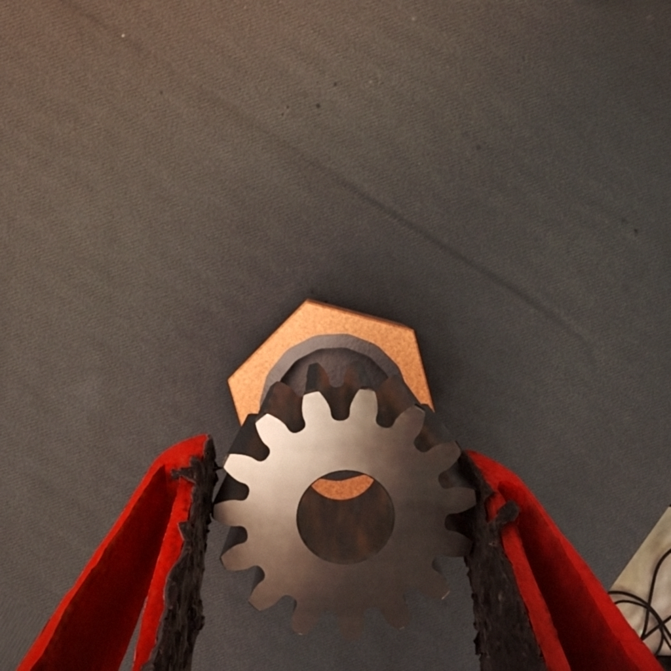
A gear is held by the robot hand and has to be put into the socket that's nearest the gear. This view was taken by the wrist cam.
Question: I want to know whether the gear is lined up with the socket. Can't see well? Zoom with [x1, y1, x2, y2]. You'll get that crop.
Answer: [150, 220, 560, 630]
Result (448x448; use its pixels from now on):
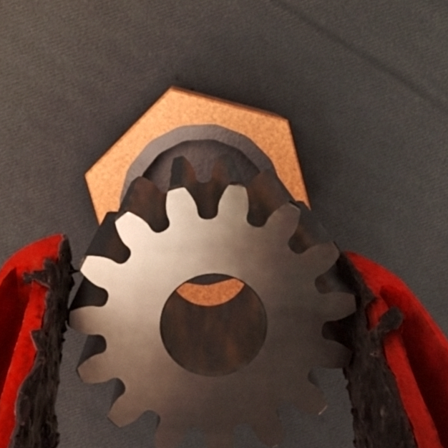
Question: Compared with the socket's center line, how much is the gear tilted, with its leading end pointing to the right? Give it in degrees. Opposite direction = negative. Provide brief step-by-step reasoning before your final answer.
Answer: Leading end at (208, 265)
20 mm back along its center line: (212, 309)
If it were straight, that would be at (213, 308)
The difference has a component of 0.9 px to the left
At about 6.51 px/mm, that's 0.9 / 6.51 = 0.1 mm
Its tail end leans asin(0.1 / 20) = 0° that way
So: 0
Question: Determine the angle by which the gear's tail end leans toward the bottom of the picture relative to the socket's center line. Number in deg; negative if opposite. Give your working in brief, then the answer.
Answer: Leading end at (208, 265)
20 mm back along its center line: (212, 309)
If it were straight, that would be at (213, 308)
The difference has a component of 1.7 px toward the bottom of the picture
At about 6.3 px/mm, that's 1.7 / 6.3 = 0.3 mm
Its tail end leans asin(0.3 / 20) = 1° that way, so its leading end points toward the top of the picture
So: 1
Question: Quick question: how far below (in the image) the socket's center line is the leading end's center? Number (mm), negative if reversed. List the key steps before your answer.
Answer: Leading end at (208, 265), socket at (202, 205)
Gap along the axis ≈ 91.5 mm
Pushed straight in, it lands at (198, 176)
Its miss has a component of 28.7 px toward the top of the picture
Scale that way ≈ 2.97 px/mm
Offset = 28.7 / 2.97 = 9.7 mm
So: -9.7
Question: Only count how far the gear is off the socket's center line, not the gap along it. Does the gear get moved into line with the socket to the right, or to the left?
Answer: right
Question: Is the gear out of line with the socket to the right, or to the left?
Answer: left
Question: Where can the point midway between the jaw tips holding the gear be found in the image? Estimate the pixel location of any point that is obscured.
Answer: (209, 279)
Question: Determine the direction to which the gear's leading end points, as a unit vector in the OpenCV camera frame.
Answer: [-0.02, -0.11, 0.99]
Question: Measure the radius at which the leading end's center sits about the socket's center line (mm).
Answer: 9.7 mm
